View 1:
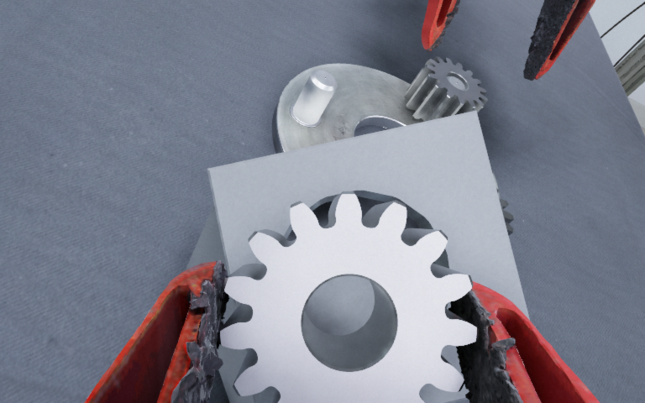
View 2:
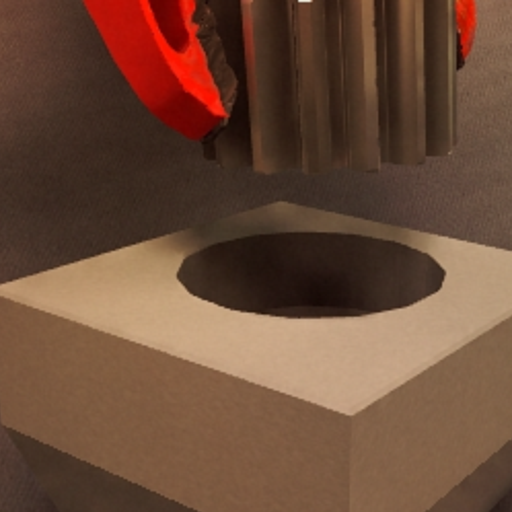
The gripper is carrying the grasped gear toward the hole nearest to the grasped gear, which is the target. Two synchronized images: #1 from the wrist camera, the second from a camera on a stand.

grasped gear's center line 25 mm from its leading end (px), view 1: [349, 322]
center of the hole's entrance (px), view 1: [360, 280]
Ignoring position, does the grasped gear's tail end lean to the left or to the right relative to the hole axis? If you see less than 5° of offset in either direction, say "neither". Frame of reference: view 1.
neither
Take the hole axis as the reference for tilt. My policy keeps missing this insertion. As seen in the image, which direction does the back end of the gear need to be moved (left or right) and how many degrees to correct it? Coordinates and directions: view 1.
Left, 2 degrees
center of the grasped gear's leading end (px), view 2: [331, 149]
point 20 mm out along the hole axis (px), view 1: [368, 285]
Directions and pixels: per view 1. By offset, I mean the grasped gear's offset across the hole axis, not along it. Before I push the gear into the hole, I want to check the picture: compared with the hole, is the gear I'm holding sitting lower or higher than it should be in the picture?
lower
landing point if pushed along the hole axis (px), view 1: [336, 291]
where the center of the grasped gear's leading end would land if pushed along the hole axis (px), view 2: [329, 258]
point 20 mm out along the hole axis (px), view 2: [313, 152]
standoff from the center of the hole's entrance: 19.4 mm
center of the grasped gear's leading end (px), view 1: [338, 299]
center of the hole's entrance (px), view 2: [312, 269]
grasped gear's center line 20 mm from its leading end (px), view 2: [325, 26]
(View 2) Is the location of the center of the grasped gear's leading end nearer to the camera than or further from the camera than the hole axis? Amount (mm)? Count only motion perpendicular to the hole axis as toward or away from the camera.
further, 6.1 mm
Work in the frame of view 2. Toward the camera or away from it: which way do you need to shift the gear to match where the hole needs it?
Toward
